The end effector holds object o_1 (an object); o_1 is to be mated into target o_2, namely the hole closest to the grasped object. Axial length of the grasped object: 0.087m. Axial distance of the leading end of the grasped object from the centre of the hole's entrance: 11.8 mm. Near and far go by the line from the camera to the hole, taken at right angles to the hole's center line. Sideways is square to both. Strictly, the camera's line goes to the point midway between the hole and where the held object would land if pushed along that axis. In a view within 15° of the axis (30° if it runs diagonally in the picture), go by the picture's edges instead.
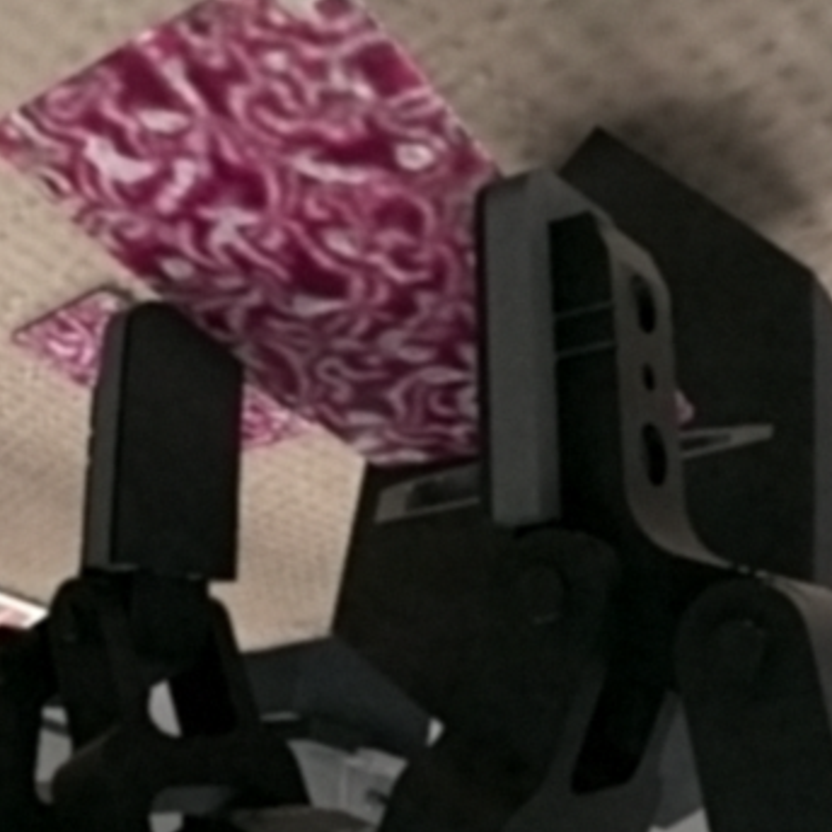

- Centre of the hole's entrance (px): (554, 465)
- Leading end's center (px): (525, 445)
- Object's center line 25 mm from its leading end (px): (434, 359)
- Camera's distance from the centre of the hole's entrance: 17.9 cm
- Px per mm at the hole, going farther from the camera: 4.4
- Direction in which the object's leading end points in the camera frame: [0.54, 0.55, 0.64]
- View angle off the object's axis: 44°
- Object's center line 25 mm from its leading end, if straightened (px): (423, 369)
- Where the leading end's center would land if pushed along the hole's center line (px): (566, 476)

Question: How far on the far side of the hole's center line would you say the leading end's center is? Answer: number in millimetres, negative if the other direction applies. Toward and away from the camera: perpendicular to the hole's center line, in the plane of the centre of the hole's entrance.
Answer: -4
